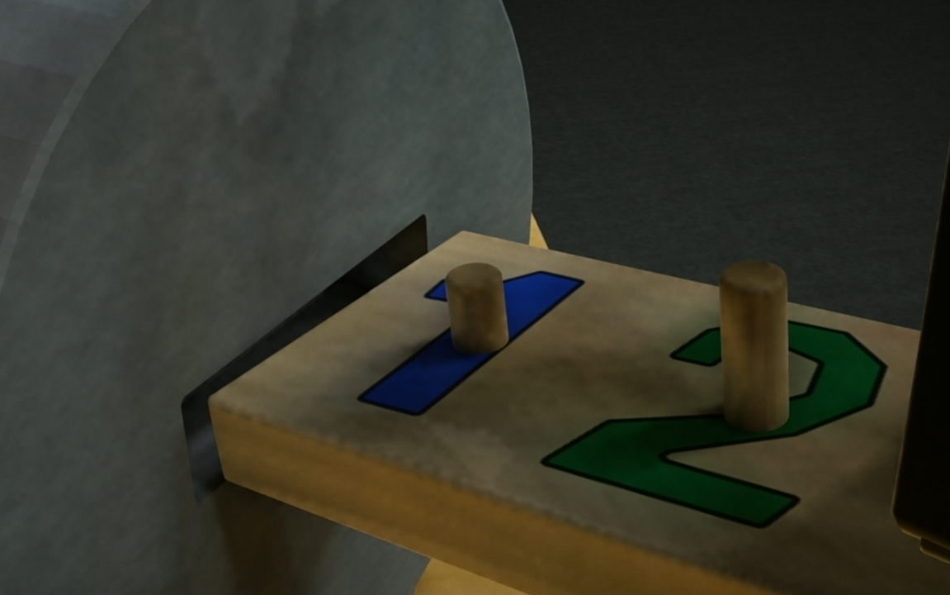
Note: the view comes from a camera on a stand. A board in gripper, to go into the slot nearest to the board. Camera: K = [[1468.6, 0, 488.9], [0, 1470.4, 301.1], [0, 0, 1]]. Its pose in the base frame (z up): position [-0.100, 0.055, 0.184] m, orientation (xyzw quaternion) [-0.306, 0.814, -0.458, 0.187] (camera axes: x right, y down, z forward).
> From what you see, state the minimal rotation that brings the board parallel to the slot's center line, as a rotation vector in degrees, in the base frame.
[1, -5, 6]
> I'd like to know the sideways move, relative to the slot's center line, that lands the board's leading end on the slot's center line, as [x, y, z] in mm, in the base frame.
[0.1, -0.3, -2.1]
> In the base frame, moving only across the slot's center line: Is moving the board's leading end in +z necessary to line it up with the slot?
no
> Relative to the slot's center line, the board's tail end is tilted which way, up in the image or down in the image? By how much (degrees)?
1 deg up
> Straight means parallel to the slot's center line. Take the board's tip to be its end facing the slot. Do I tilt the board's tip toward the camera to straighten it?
Yes.
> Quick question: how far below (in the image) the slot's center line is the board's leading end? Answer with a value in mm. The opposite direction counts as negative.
-1
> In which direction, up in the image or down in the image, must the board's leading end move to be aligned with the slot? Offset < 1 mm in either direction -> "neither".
down
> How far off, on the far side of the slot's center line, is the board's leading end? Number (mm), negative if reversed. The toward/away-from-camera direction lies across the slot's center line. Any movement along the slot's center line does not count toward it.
-2
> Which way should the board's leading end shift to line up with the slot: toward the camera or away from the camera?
away
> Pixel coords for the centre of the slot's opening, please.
(320, 347)
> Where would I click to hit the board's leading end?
(350, 345)
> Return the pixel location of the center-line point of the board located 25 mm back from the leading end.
(497, 387)
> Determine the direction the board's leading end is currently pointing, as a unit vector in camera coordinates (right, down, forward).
[-0.81, -0.20, 0.56]
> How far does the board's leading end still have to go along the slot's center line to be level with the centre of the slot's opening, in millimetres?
6 mm
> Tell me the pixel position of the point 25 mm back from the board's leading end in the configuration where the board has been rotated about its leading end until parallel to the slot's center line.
(508, 392)
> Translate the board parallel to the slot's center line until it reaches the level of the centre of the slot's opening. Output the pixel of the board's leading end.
(318, 335)
